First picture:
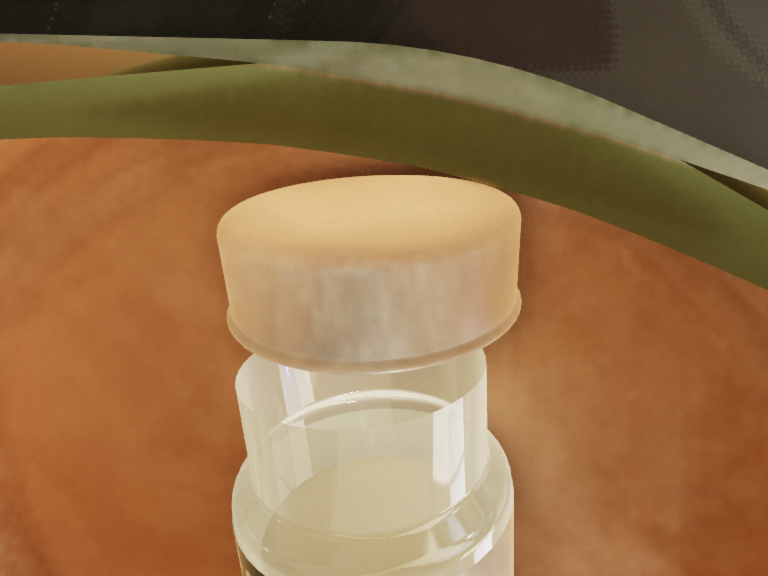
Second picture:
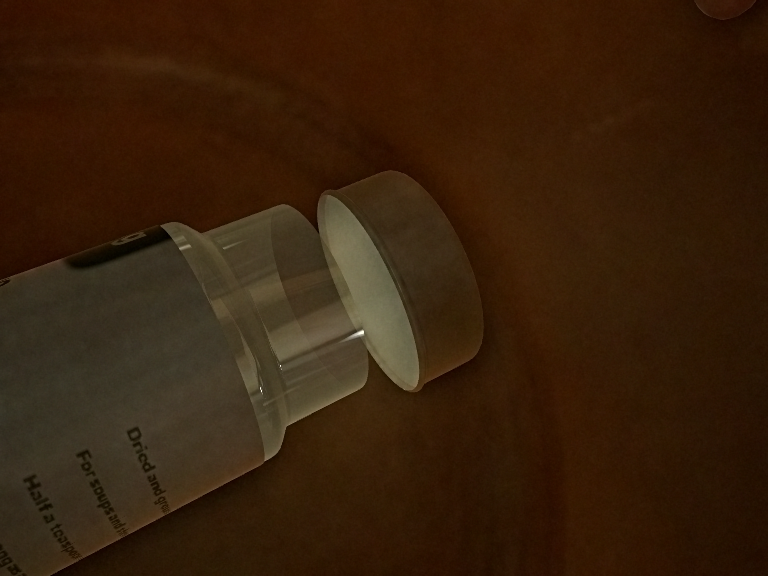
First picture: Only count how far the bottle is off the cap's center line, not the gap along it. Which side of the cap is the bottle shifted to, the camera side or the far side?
The camera side, 2 mm.

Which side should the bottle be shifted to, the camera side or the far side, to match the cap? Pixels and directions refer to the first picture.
The far side, 2 mm.

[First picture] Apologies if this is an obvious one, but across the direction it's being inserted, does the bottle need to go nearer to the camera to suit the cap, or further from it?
further

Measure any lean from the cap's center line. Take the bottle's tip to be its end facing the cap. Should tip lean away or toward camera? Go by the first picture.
toward

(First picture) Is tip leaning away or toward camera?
away

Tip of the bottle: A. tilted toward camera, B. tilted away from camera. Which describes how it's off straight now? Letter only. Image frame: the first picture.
B

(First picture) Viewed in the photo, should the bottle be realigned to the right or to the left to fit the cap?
Right

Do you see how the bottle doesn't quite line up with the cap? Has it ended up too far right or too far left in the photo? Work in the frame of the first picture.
It's ended up too far left.
